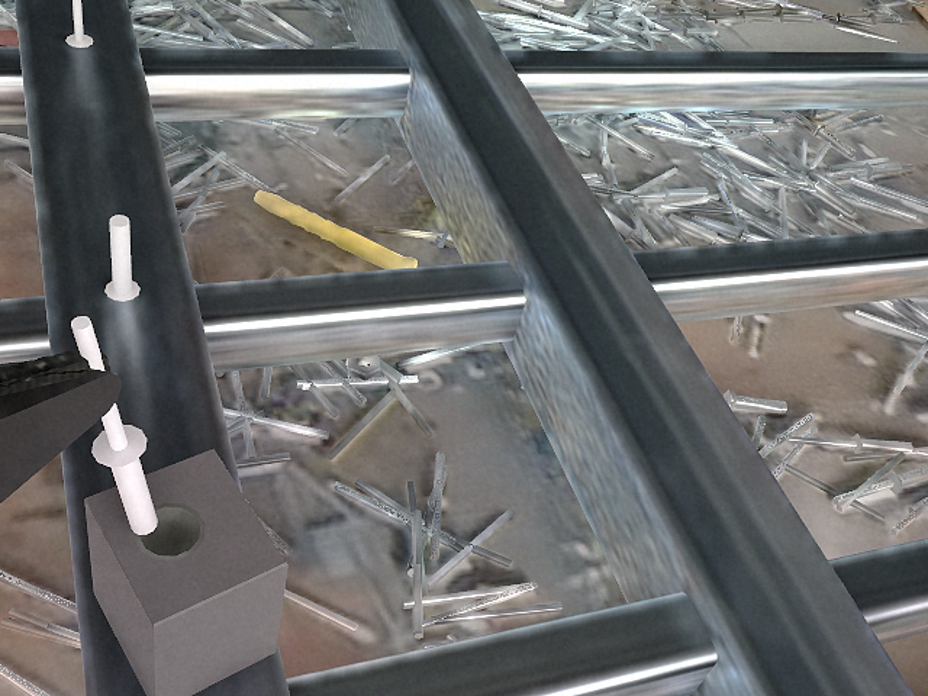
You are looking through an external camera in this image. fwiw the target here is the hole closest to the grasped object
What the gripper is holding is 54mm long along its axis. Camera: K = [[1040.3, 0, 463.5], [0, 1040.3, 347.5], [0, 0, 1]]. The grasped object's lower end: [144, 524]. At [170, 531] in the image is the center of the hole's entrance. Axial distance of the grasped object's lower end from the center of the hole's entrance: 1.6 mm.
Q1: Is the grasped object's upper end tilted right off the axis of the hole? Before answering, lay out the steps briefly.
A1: Lower end at [144, 524]
50 mm back along its center line: [86, 340]
If it were straight, that would be at [138, 337]
The difference has a component of 52.0 px left
At about 6.96 px/mm, that's 52.0 / 6.96 = 7.5 mm
Its upper end leans asin(7.5 / 50) = 9° that way, so its lower end points right
=> No

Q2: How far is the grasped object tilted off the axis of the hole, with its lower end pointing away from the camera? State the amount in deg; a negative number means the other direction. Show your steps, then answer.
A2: If it were straight, the grasped object would be seen about 34° from end-on
It's seen about 35° from end-on
Its upper end leans 35 - 34 = 1° away from the camera, so its lower end points toward the camera
=> -1

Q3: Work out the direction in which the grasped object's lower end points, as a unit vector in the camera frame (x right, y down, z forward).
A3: [-0.05, 0.68, 0.73]

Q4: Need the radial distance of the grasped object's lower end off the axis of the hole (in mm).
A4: 4.7 mm
